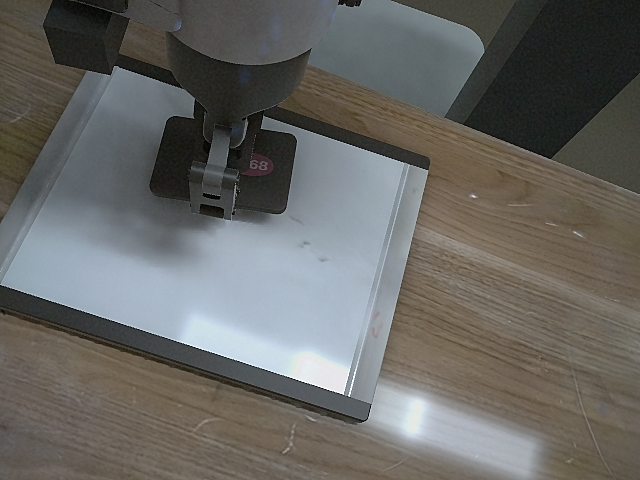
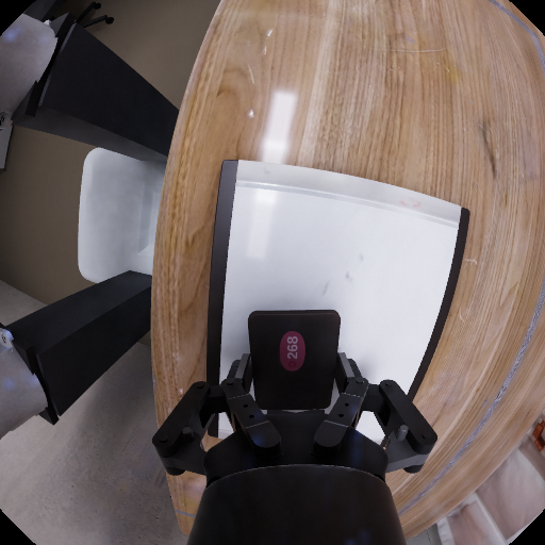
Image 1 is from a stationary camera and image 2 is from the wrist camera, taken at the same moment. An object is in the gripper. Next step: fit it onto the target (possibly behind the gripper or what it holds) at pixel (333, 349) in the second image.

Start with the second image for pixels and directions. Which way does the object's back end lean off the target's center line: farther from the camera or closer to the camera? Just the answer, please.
Farther
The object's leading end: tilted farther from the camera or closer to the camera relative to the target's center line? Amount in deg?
4 deg closer
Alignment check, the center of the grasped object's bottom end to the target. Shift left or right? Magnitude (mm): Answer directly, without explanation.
33.9 mm right
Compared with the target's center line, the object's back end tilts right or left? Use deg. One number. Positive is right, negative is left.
-1
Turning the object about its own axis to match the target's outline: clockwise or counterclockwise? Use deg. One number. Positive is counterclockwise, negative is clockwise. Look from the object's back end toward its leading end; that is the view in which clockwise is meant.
-9
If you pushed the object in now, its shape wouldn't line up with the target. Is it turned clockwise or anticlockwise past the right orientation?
It's turned anticlockwise past it.
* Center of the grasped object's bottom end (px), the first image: (225, 166)
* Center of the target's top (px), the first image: (222, 218)
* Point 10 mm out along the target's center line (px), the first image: (222, 212)
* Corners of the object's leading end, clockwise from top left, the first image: (169, 118), (297, 138), (285, 216), (148, 196)
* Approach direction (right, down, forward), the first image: [-0.15, 0.37, 0.92]
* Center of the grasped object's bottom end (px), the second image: (293, 364)
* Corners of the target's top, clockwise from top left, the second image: (221, 158), (471, 209), (386, 447), (207, 436)
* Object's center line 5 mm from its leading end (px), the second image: (293, 368)
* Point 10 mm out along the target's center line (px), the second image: (335, 355)
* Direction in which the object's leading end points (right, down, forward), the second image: [0.05, -0.28, 0.96]
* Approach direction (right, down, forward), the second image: [0.05, -0.22, 0.97]
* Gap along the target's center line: 16.1 mm
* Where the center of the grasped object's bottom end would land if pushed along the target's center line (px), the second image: (293, 354)
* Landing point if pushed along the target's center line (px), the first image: (225, 176)
